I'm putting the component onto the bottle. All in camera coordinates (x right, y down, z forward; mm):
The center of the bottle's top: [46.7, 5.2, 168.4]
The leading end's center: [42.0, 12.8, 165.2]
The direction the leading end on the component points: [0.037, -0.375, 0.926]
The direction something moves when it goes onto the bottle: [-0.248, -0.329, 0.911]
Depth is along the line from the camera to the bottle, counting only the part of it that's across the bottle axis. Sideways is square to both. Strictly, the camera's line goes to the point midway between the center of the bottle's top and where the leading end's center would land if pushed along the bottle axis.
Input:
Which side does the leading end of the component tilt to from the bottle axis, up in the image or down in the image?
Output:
up

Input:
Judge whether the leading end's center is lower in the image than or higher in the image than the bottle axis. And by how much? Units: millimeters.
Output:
lower, 8.5 mm

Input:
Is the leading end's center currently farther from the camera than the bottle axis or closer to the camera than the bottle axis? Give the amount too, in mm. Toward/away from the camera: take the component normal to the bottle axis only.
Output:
closer, 0.8 mm

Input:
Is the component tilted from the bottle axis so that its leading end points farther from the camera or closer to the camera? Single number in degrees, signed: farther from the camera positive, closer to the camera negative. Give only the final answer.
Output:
+12
